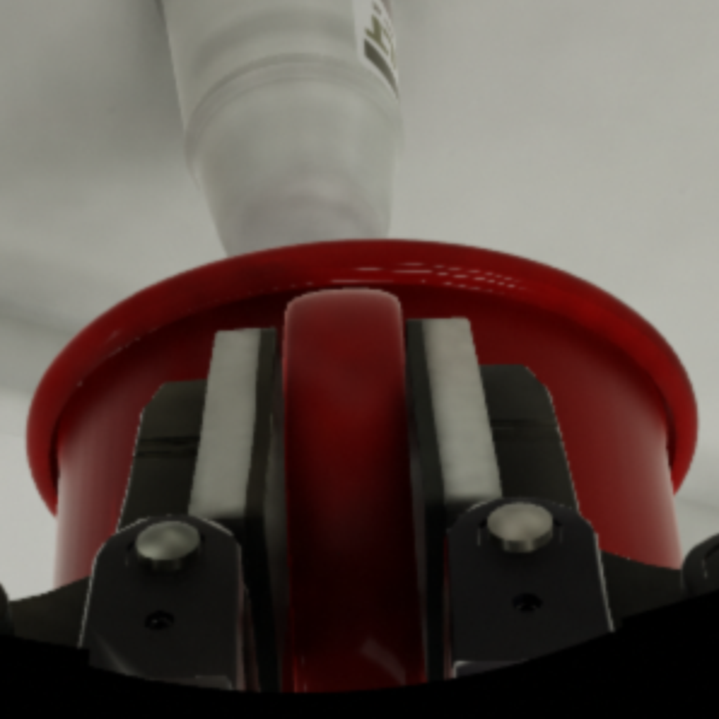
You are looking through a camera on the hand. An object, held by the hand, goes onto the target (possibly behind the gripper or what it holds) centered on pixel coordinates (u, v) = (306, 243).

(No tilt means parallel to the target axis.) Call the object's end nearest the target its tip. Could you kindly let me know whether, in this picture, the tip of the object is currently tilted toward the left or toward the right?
The tip is tilted toward the right.
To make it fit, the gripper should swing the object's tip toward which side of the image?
Left
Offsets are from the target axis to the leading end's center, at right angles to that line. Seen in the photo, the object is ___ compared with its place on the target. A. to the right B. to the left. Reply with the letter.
A
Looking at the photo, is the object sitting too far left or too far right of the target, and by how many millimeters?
Too far right, 4.5 mm
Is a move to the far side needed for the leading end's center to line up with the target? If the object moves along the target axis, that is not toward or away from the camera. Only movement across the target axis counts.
yes
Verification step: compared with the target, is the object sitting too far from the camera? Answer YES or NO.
NO
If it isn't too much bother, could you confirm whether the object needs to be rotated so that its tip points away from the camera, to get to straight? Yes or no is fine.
Yes
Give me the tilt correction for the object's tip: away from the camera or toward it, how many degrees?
Away from the camera, 6°
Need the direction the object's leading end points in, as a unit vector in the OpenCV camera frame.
[-0.01, -0.78, 0.63]
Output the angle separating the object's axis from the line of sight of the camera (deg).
57°
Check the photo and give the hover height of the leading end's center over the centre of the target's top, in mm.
47.2 mm
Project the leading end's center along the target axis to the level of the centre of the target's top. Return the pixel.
[330, 204]
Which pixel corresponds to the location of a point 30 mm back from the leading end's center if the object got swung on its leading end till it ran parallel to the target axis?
[381, 617]
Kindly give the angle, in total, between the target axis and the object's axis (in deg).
7°
